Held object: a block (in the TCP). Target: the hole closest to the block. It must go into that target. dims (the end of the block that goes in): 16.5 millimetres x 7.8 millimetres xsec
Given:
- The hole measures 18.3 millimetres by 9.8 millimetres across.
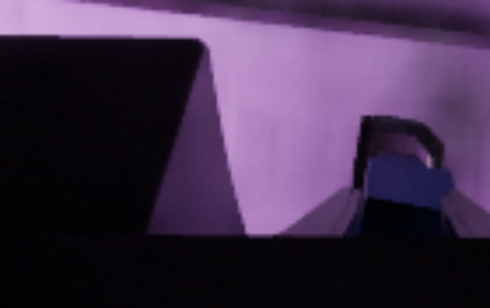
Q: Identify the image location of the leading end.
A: [397, 209]
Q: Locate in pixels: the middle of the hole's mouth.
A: [398, 190]
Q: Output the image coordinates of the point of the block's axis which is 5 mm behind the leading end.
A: [397, 221]
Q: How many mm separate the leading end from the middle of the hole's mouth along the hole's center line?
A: 12.2 mm
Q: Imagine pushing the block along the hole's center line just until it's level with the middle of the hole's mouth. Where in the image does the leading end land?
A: [398, 178]
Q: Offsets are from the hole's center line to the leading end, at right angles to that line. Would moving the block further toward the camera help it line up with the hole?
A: No
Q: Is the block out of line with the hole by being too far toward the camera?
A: Yes
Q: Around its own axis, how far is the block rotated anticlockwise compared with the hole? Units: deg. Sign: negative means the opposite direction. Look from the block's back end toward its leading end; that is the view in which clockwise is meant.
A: -3.7
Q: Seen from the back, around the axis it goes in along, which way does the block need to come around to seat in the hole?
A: Counterclockwise
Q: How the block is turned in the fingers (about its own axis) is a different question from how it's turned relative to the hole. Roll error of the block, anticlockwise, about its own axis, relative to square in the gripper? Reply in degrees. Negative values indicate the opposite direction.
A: -9.5
